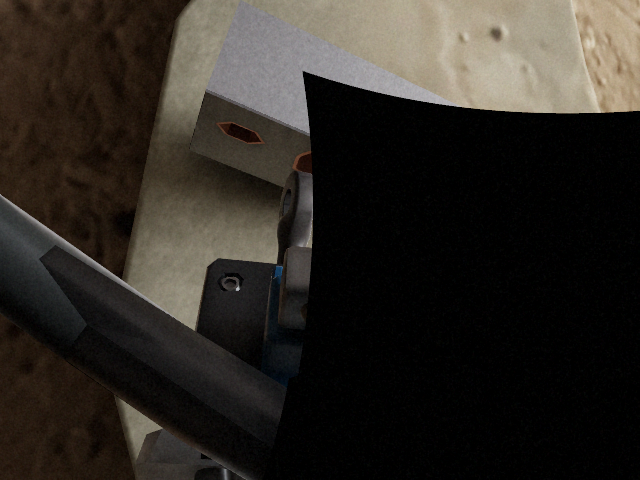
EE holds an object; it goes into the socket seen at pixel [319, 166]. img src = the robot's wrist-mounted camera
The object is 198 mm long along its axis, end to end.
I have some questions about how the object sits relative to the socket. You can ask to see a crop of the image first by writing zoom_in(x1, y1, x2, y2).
zoom_in(190, 60, 390, 260)
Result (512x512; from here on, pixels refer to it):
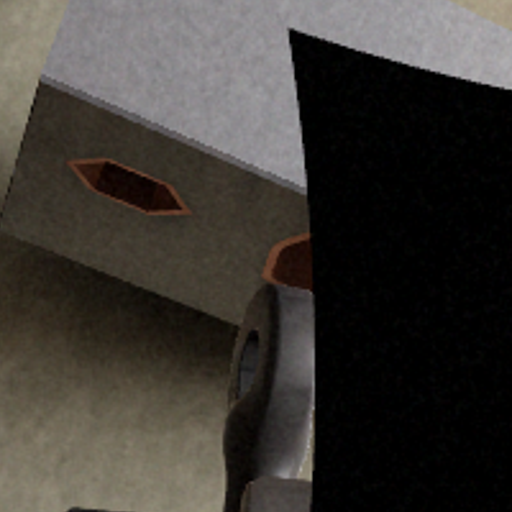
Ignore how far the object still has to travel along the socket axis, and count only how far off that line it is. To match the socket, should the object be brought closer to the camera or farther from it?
Farther
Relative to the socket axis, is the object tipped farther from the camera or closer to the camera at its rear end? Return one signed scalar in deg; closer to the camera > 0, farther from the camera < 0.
-4
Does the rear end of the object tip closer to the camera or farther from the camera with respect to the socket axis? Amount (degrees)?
4° farther
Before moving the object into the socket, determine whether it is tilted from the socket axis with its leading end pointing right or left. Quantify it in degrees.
12° left
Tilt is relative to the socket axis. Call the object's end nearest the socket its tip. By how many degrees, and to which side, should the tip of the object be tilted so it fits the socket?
12° to the right
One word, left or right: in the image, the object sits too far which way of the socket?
left
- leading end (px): (284, 287)
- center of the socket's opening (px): (331, 271)
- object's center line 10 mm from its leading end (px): (275, 376)
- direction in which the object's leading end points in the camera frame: [0.10, -0.99, 0.09]
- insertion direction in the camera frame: [0.31, -0.94, 0.17]
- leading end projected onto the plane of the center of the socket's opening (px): (302, 234)
